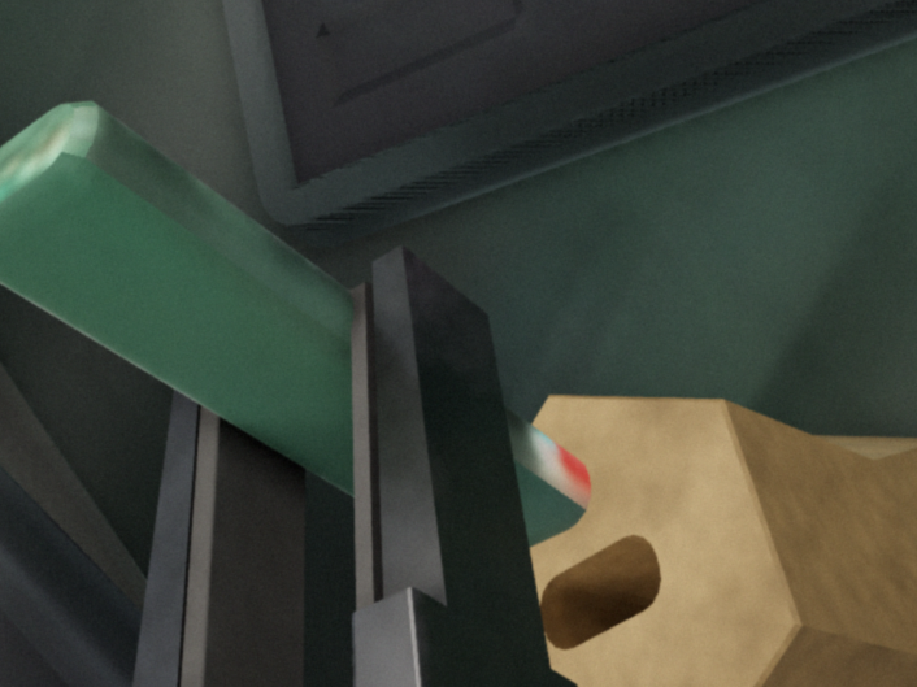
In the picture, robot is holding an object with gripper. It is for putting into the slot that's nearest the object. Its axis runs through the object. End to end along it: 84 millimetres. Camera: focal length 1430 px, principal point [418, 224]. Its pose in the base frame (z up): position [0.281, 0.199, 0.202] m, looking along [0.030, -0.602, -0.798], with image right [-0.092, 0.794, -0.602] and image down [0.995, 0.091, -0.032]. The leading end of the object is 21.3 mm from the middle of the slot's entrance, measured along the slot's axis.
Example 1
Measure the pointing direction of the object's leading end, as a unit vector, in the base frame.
[0.46, 0.18, -0.87]
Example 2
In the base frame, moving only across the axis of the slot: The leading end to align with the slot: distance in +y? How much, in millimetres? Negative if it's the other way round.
-4.1
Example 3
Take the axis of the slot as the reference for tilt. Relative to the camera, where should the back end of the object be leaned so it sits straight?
Away from the camera
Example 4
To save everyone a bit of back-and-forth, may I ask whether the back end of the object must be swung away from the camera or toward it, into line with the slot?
Away
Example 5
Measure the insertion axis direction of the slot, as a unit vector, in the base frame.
[0.27, 0.23, -0.94]
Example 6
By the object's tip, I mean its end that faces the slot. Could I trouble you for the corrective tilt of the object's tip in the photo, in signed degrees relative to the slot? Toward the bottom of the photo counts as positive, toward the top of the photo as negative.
-12°
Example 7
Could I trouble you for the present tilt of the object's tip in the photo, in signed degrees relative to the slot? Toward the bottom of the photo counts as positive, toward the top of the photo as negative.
+12°
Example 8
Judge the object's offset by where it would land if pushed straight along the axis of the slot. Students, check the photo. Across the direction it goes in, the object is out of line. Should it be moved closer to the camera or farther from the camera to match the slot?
Farther
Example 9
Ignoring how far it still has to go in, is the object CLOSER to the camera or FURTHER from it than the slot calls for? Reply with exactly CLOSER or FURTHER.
CLOSER
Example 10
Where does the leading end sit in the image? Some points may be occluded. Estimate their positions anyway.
[528, 517]
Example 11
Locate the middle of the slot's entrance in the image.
[598, 592]
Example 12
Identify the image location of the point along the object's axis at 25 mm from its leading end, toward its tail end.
[405, 434]
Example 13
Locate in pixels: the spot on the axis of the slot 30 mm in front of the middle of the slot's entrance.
[443, 555]
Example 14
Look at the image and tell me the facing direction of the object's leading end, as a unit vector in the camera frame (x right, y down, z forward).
[0.62, 0.51, 0.60]
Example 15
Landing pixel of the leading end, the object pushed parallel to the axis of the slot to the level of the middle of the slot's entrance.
[633, 546]
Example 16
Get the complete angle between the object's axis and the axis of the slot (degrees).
12
